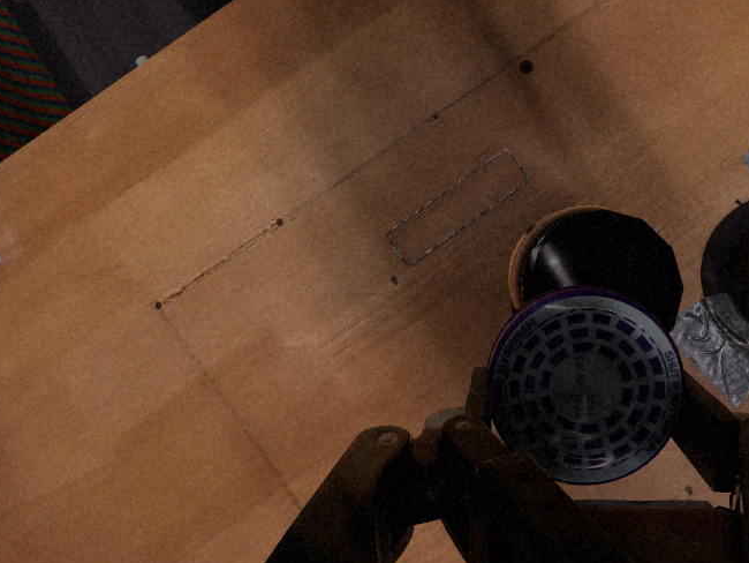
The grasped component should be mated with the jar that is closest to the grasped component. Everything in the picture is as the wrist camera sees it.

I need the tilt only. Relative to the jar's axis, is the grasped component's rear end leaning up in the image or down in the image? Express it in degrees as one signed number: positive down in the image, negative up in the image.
3
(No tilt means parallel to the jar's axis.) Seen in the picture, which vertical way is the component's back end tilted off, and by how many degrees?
Down, 3°
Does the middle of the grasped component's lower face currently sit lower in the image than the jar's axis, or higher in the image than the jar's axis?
lower
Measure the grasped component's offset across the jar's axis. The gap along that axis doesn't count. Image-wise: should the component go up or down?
Up
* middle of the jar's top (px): (602,289)
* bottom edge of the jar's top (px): (602,369)
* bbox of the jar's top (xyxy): [523, 210, 682, 368]
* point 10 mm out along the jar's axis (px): (608,291)
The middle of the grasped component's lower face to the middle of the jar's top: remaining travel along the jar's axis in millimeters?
Hard to tell from nearly end-on: probably 3 to 21 mm. A look from the side would settle it.
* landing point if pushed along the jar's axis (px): (575,370)
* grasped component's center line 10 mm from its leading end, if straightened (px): (586,389)
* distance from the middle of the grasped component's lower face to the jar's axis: 32 mm
